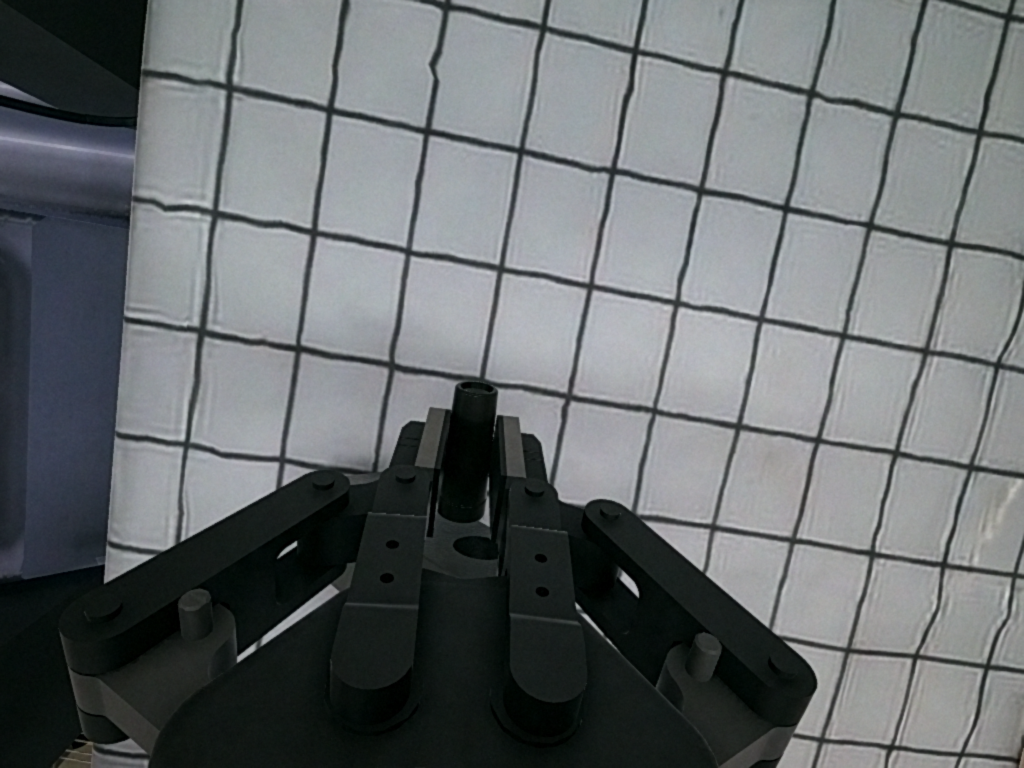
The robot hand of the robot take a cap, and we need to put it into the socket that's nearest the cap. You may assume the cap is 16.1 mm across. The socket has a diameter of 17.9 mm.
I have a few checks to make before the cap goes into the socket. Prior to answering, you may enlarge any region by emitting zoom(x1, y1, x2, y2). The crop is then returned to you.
zoom(340, 360, 610, 630)
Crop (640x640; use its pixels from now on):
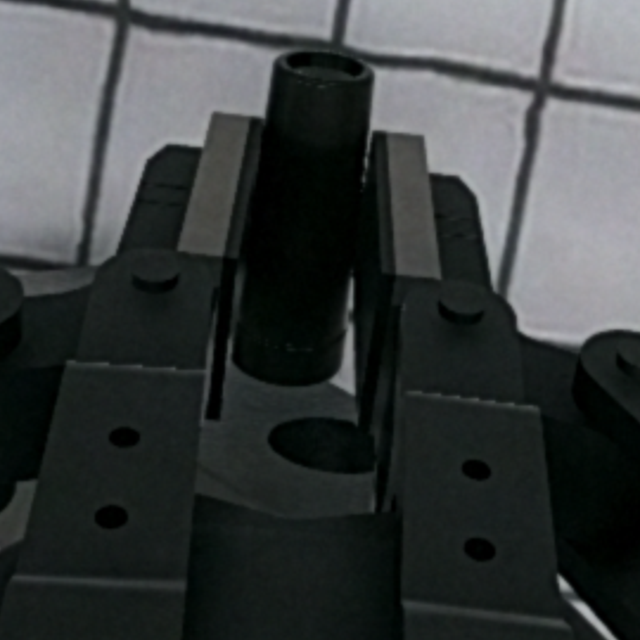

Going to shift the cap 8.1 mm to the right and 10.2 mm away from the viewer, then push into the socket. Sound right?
Not yet. That move goes the wrong way. Swing the cap's tail end 10.1 degrees away from the viewer, pivoting on its leading end. Move the cap 8.1 mm to the right and 10.2 mm toward the viewer. Then push it straight in.

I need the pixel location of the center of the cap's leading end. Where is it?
[285, 358]

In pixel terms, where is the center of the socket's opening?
[334, 444]

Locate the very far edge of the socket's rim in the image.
[336, 418]

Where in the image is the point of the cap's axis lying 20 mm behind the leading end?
[303, 228]

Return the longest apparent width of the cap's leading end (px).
115

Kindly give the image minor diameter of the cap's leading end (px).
59

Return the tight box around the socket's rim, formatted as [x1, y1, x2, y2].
[268, 417, 400, 473]

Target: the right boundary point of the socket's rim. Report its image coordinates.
[400, 452]

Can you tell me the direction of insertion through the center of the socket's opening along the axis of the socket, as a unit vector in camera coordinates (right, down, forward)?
[-0.14, 0.98, 0.12]

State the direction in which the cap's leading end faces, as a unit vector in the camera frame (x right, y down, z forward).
[-0.14, 0.94, 0.30]

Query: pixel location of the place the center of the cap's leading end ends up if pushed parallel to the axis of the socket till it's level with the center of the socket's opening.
[279, 408]

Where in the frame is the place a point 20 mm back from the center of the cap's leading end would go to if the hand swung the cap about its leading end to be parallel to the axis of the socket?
[303, 220]
